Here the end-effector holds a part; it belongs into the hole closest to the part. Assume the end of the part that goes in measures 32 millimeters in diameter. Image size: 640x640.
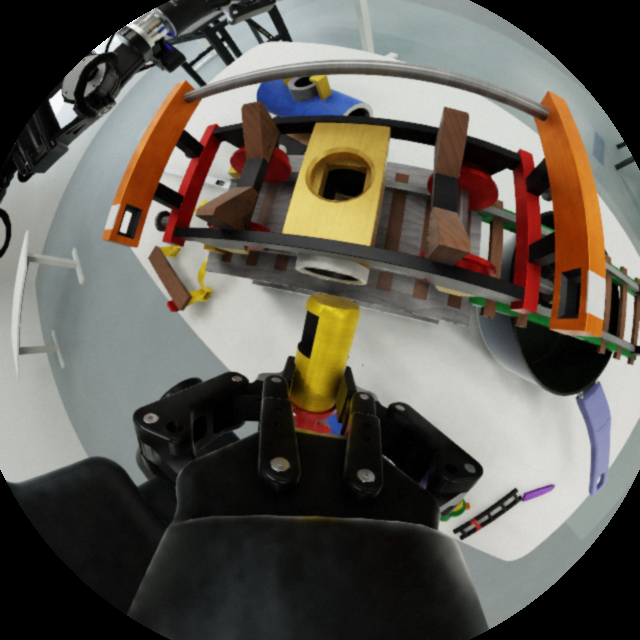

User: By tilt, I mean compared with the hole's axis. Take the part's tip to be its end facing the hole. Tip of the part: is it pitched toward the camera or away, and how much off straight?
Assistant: Toward, 15°

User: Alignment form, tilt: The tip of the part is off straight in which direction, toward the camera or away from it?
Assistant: The tip is off straight by 15° toward the camera.

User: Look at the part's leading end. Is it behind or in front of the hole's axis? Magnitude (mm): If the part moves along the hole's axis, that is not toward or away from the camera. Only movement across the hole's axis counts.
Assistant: Can't tell exactly from this view: probably between 6 mm in front and 13 mm behind. I'd look again from closer, or from another side.

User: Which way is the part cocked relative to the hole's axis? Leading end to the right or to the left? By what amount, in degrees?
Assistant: 1° right
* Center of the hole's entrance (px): (330, 275)
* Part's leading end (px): (335, 300)
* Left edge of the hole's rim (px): (300, 269)
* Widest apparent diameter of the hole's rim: 63 px
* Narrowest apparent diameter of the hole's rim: 8 px
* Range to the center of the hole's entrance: 13.6 cm
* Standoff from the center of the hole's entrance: 13 mm
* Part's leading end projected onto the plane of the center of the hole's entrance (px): (340, 278)
